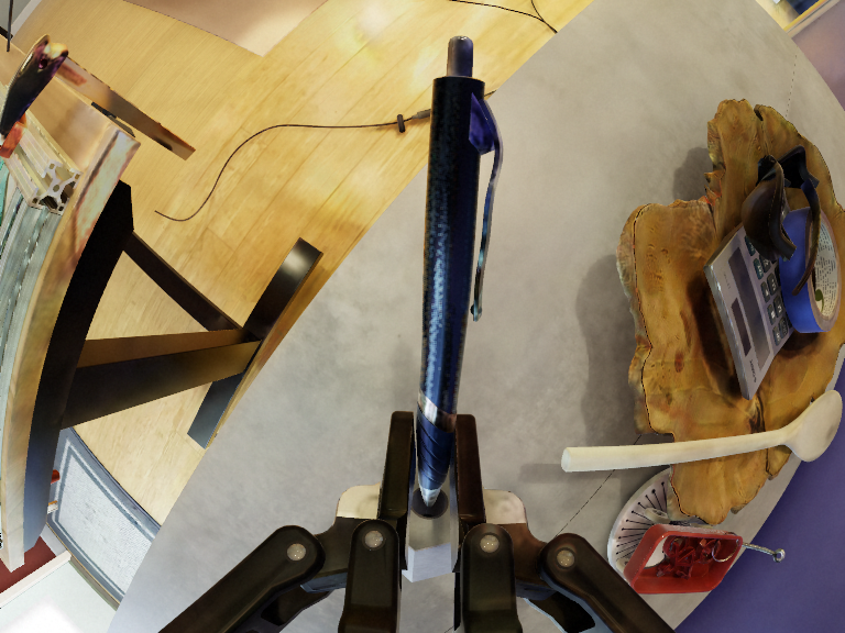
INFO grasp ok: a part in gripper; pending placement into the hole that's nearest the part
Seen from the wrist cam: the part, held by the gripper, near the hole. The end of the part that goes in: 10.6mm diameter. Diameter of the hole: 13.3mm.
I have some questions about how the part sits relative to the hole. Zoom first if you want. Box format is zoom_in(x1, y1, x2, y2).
zoom_in(370, 420, 510, 560)
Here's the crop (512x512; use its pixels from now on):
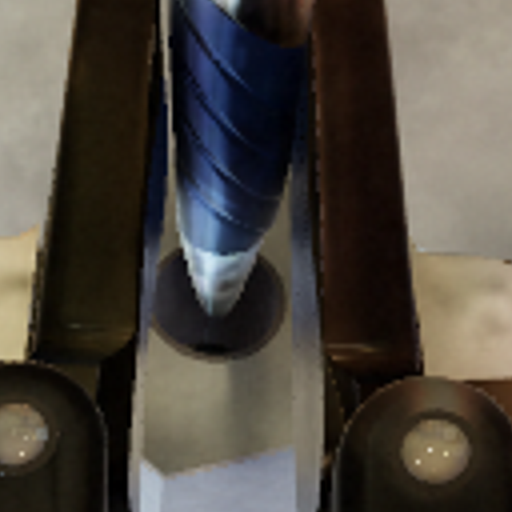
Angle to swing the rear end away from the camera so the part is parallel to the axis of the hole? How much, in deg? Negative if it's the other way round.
-7
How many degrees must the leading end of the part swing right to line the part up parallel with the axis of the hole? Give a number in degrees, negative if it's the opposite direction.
-1
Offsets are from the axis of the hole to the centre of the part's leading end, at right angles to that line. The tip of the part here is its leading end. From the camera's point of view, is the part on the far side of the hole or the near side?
The near side
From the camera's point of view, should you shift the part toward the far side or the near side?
The far side
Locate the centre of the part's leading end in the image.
(216, 306)
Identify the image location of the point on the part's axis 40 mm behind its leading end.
(241, 39)
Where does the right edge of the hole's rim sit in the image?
(278, 306)
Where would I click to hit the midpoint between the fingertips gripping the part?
(233, 38)
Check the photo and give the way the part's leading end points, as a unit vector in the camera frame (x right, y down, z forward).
[-0.04, 0.89, 0.45]
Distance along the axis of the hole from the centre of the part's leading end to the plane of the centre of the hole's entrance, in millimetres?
1.5 mm
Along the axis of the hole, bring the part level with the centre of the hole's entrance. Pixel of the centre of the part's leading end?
(215, 312)
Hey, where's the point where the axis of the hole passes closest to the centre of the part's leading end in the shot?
(216, 293)
